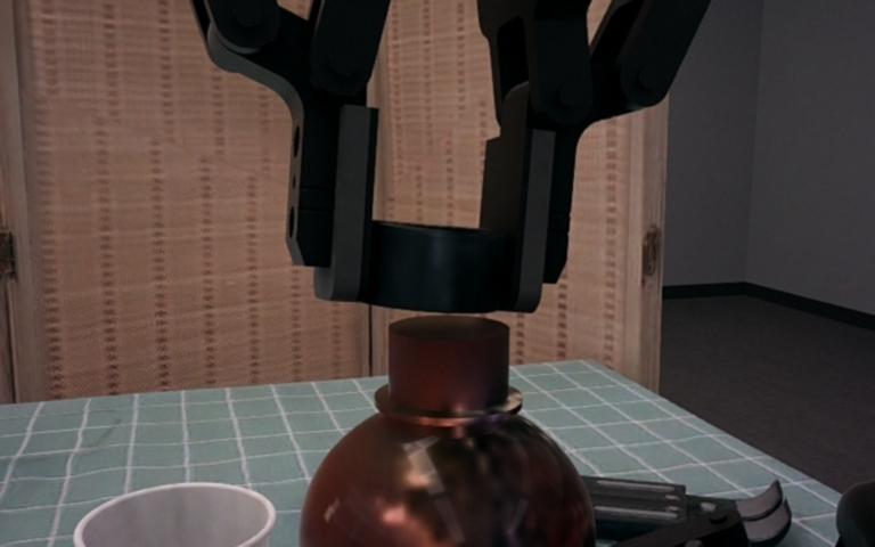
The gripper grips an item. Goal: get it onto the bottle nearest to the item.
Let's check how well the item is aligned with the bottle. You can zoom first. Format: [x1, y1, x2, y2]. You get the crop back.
[220, 160, 510, 450]
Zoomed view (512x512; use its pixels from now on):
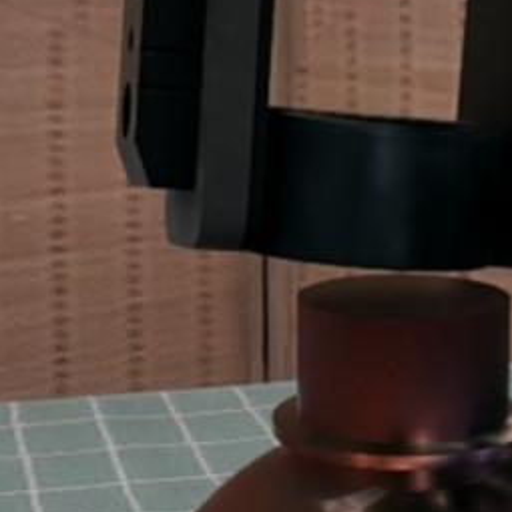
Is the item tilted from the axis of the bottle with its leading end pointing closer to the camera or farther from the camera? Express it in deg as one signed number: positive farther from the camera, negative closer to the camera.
-5
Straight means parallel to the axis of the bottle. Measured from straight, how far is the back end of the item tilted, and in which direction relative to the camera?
5°, away from the camera
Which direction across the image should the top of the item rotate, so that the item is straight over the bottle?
Left
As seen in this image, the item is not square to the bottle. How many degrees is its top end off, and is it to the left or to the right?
4 degrees, to the right
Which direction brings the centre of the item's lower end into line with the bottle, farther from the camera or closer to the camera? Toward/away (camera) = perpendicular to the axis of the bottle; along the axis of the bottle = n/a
closer
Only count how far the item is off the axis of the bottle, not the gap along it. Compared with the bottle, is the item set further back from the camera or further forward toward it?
Further back
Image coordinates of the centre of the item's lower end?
[361, 254]
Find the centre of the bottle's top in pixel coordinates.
[404, 295]
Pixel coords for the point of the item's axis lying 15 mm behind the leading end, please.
[371, 127]
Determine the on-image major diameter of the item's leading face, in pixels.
261 px
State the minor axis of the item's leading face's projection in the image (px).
27 px
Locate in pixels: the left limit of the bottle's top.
[296, 294]
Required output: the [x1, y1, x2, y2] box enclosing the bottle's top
[297, 273, 510, 320]
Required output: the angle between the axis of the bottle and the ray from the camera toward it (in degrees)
77°
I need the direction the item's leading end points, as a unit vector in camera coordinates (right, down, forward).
[-0.08, 0.99, 0.07]
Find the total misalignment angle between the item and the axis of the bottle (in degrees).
7°
